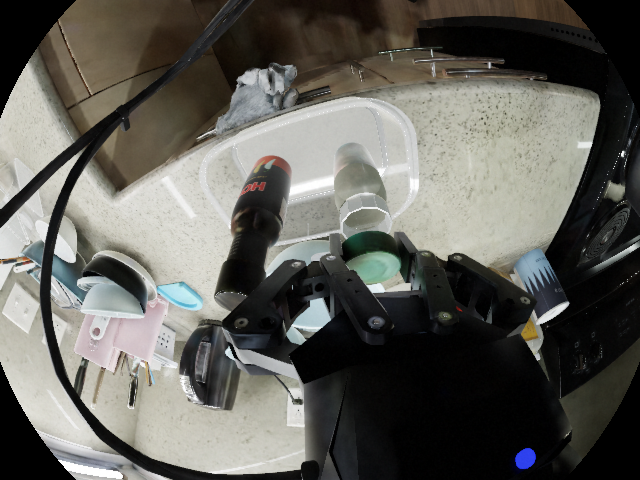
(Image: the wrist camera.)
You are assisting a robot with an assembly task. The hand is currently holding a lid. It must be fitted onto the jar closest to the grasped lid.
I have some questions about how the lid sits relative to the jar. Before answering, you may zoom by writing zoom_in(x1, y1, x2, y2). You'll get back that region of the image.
zoom_in(310, 190, 410, 290)
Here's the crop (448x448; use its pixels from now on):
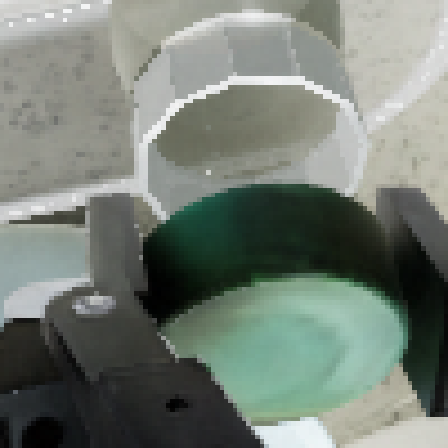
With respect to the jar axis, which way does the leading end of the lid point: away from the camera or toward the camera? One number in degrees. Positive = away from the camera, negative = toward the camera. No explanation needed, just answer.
-1.3
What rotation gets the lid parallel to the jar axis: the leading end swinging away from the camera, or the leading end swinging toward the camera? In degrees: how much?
away, 1.3°
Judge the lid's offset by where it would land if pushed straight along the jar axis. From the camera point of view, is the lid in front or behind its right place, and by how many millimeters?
Behind, 13.6 mm
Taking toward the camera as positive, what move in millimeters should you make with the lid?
13.6 mm
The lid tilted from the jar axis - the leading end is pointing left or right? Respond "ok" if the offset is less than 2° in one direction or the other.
ok
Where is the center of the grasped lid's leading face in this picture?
(258, 269)
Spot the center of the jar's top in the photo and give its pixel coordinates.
(253, 165)
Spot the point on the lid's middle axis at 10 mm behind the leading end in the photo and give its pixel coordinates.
(267, 320)
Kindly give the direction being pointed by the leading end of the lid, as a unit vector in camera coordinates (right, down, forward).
[0.00, -0.75, 0.66]
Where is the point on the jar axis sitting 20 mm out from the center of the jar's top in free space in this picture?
(271, 264)
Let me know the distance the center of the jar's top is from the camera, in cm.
16.4 cm
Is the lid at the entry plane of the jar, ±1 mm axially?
no
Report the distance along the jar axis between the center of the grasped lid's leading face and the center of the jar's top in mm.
9.4 mm
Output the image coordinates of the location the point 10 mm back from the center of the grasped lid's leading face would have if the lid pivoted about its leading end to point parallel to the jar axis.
(267, 319)
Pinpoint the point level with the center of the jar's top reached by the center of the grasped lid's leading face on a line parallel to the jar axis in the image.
(251, 225)
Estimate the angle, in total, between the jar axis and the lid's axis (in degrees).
1.3°
